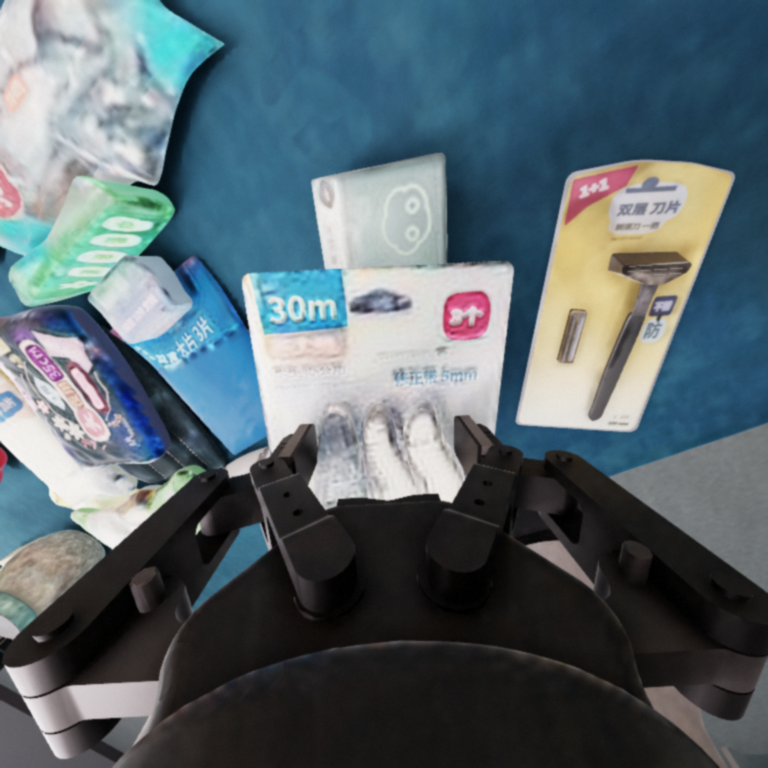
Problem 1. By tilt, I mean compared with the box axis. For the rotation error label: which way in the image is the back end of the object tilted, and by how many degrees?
Right, 7°
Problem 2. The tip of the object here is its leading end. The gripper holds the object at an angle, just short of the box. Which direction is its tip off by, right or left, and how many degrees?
Left, 7 degrees
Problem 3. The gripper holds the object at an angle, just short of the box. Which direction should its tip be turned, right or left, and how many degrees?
Right, 7 degrees
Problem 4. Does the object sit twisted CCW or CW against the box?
It sits twisted 2° CW.
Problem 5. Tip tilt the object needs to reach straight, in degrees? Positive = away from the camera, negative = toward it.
-10°
